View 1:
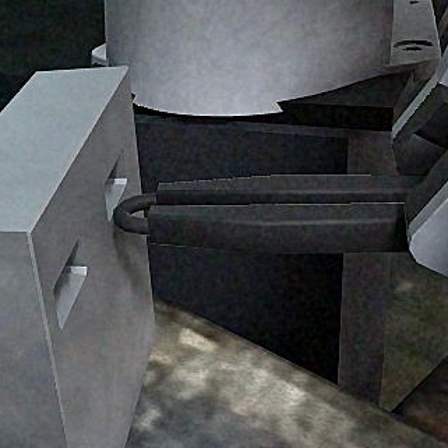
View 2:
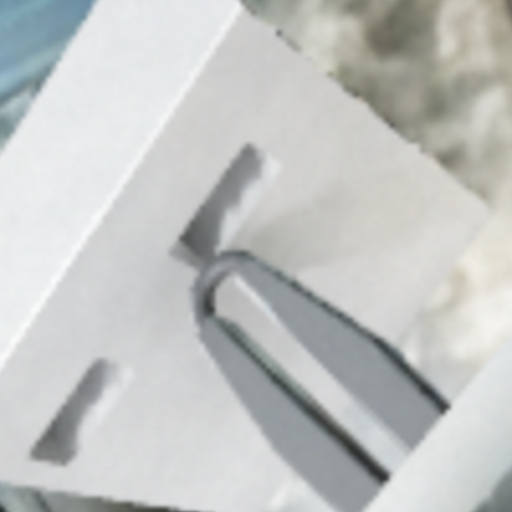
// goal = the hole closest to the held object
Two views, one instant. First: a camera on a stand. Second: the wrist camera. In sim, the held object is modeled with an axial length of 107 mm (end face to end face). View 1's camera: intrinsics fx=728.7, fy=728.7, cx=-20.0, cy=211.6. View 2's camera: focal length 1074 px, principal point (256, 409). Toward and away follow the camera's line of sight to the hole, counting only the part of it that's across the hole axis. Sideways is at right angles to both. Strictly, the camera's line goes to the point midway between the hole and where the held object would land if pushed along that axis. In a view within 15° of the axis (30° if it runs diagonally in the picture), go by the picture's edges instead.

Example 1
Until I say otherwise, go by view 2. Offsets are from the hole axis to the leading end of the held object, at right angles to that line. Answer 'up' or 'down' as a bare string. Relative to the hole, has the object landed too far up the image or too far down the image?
down
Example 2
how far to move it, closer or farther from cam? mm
closer, 4.4 mm
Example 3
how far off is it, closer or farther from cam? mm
farther, 4.4 mm
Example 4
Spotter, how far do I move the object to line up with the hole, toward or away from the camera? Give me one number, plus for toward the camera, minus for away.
+4.4 mm
